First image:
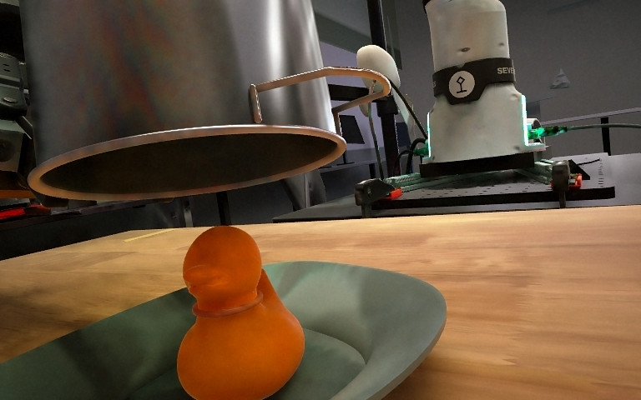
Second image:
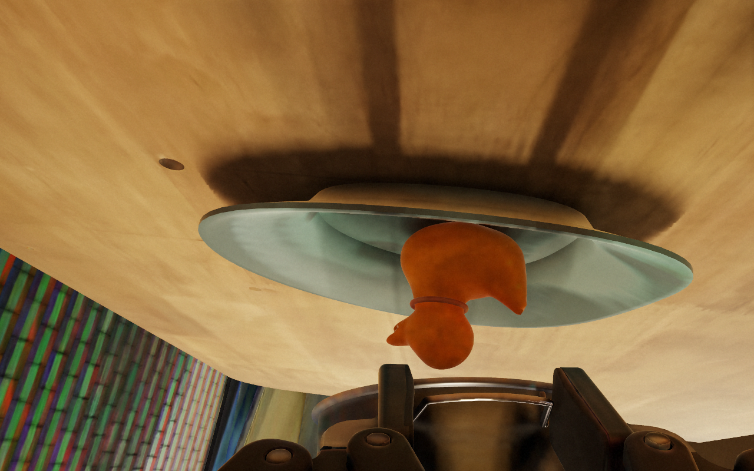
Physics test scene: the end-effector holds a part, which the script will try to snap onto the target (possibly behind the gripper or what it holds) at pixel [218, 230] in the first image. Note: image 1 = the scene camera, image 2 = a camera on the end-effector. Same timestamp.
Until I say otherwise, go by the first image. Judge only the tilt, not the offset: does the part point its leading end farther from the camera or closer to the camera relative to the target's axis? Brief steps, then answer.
If it were straight, the part would be seen about 90° from end-on
It's seen about 100° from end-on
Its rear end leans 100 - 90 = 10° farther from the camera, so its leading end points closer to the camera
Final answer: closer
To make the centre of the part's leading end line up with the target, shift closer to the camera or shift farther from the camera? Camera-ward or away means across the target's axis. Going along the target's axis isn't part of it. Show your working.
The first image: leading end at (203, 174), target at (218, 230)
The second image: leading end at (454, 415), target at (439, 365)
Let g be the gap along the axis, d the offset away from the first image's camera, and s the offset to the right in the first image
s ≈ -2.1 mm
In the first image it looks 18.9 mm out along the axis: 0.99 g + 0.12 d = 18.9
In the second image it looks 6.7 mm across the axis (right is positive): 0.7 d + 0.71 s = 6.7
Solving: g = 17.7 mm, d = 11.7 mm
Final answer: closer
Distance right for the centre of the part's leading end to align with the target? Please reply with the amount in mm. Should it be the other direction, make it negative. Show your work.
Leading end at (203, 174), target at (218, 230)
Gap along the axis ≈ 17.6 mm
Pushed straight on, it lands at (211, 227)
Its miss has a component of 6.6 px left
Scale that way ≈ 3.21 px/mm
Offset = 6.6 / 3.21 = 2.1 mm
Final answer: 2.1
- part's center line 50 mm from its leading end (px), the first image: (181, 31)
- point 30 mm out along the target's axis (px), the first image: (203, 132)
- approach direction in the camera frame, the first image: [0.13, 0.99, 0.09]
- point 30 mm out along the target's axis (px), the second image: (430, 452)
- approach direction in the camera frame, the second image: [0.13, -0.93, 0.36]
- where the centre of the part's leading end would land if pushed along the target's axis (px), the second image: (459, 362)
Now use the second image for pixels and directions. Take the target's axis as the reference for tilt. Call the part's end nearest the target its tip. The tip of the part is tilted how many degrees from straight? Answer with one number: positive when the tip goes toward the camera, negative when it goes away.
-7°
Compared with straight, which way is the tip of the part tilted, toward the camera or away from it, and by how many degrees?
Away from the camera, 7°
